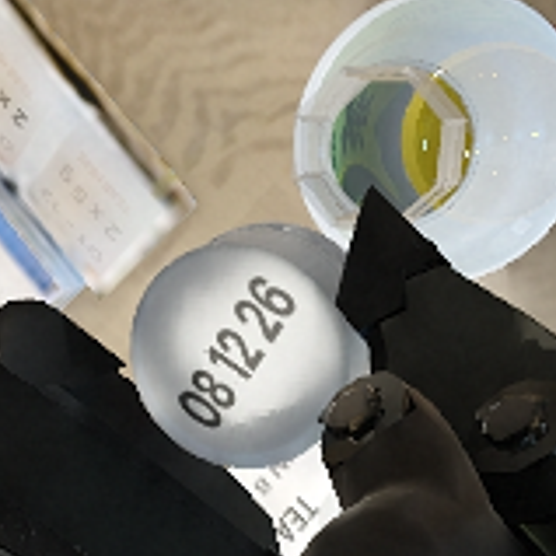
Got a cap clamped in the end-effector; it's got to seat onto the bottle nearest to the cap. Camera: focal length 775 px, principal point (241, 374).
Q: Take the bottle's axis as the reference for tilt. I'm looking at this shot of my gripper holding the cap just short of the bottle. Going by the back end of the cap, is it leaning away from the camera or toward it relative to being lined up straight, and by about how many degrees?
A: Toward the camera, 3°
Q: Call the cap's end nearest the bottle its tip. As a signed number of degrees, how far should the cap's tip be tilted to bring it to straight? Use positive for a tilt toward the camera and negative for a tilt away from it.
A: +3°
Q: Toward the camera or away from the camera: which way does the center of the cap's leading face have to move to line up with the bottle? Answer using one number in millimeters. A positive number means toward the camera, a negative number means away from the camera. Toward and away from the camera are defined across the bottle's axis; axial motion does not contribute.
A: 19
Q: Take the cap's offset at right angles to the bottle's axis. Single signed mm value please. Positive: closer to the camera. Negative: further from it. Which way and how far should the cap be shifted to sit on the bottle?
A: 19
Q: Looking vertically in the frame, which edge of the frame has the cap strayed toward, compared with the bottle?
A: The bottom edge
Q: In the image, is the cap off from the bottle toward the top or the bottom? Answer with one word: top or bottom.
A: bottom
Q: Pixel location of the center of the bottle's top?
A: (367, 150)
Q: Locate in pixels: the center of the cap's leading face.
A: (277, 327)
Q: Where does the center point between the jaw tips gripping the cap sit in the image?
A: (276, 322)
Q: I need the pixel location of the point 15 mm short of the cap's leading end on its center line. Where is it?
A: (245, 351)
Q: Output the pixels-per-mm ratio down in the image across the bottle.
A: 6.5
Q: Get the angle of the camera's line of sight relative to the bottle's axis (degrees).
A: 14
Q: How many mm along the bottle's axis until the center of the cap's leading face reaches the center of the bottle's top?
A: Unclear when looking along the axis: about 10 to 24 mm. A side view would settle it.
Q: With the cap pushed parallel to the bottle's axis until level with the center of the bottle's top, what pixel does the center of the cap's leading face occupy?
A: (309, 305)
